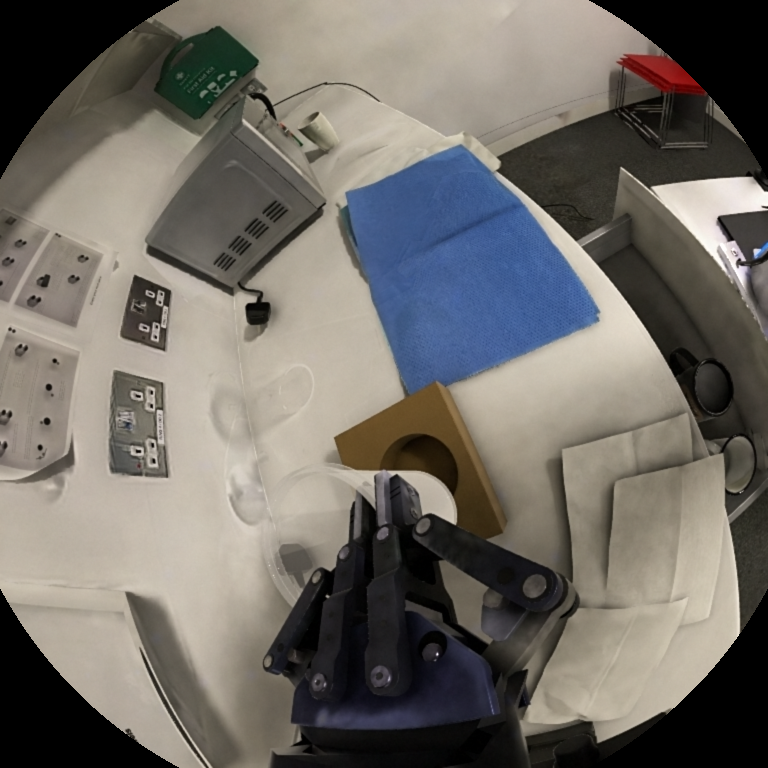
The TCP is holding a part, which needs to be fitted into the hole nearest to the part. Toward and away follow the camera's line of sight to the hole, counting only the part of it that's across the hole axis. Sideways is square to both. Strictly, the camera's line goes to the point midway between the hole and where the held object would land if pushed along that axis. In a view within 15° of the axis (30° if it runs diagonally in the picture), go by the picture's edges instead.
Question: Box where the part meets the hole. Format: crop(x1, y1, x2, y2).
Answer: crop(290, 390, 530, 630)
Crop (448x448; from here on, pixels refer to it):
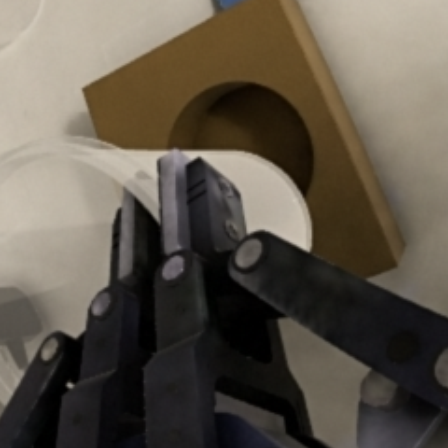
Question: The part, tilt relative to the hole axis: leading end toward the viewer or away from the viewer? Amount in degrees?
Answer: 0°
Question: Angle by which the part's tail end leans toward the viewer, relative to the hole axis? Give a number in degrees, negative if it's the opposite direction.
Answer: 0
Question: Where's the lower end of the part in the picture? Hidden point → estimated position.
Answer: (231, 231)
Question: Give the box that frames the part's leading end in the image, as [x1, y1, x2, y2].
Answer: [159, 150, 312, 307]
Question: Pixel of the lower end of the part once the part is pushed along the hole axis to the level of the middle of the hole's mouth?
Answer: (252, 221)
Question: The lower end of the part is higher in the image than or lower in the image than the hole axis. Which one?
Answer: Lower
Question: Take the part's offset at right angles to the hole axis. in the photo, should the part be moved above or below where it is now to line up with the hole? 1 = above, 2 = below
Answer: 1
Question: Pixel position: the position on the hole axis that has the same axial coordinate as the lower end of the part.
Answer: (214, 163)
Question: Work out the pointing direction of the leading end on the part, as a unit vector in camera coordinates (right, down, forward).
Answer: [0.47, 0.20, 0.86]
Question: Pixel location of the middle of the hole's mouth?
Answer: (236, 159)
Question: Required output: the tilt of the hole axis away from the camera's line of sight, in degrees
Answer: 22°
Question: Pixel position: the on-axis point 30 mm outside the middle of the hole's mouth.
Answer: (212, 164)
